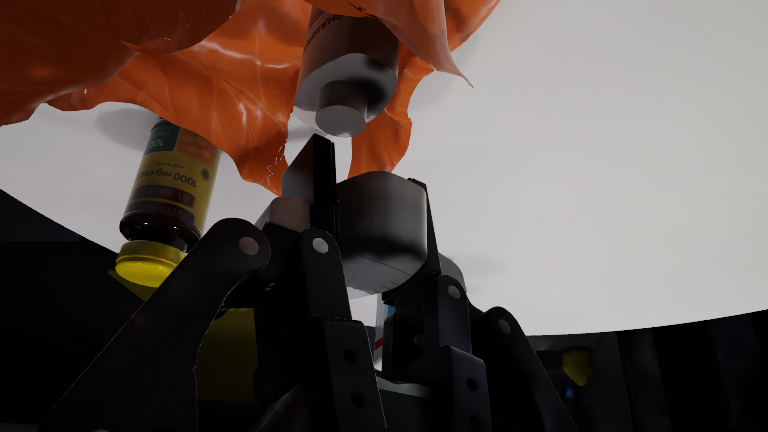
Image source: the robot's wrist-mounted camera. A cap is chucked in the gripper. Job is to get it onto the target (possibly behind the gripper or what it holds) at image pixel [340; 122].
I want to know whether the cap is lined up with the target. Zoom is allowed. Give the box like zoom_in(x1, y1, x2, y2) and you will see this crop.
zoom_in(190, 30, 470, 310)
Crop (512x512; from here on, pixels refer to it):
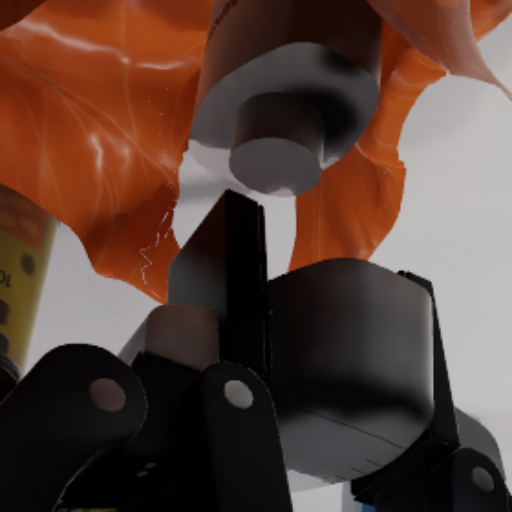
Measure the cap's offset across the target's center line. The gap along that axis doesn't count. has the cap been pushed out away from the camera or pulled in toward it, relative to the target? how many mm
pulled in toward the camera, 7.0 mm
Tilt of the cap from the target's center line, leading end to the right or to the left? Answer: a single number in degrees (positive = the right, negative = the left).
-1
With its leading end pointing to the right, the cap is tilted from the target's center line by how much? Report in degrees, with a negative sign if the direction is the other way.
-1
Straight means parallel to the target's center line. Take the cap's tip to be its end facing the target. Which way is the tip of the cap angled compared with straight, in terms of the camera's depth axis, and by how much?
Away from the camera, 2°
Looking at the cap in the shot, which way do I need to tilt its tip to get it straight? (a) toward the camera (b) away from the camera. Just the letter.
a
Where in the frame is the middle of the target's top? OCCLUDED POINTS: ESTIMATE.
[275, 168]
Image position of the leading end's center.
[312, 331]
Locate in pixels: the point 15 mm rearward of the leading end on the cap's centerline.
[307, 411]
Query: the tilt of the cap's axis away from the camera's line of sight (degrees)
59
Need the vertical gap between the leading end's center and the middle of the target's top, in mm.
39.5
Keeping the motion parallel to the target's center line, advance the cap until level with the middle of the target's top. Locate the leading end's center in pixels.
[326, 150]
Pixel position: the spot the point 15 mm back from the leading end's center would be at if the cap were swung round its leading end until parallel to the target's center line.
[305, 412]
